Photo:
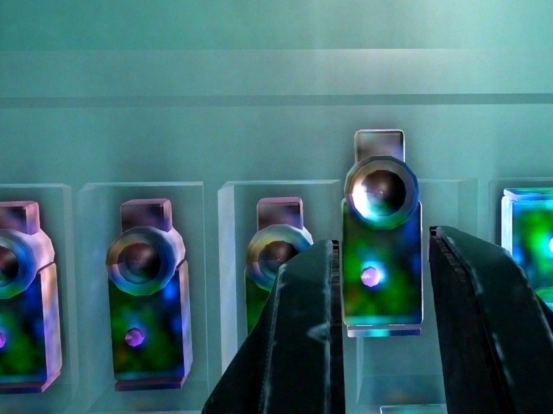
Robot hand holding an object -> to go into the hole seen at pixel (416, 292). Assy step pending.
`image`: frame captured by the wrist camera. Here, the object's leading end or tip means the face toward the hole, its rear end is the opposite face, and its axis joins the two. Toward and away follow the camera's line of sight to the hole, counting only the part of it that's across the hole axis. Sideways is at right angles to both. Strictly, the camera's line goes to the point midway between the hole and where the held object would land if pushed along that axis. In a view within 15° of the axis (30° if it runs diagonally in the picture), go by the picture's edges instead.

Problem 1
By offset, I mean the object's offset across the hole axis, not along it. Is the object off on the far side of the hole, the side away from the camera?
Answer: No
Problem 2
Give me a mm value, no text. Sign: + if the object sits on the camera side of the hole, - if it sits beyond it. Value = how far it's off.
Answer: 14
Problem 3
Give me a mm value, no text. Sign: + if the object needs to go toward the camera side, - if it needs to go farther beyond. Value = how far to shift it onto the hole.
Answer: -14
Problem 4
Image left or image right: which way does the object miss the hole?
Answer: Image left
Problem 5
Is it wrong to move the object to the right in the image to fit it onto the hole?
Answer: No
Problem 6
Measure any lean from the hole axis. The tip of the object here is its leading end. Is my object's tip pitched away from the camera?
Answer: Yes.
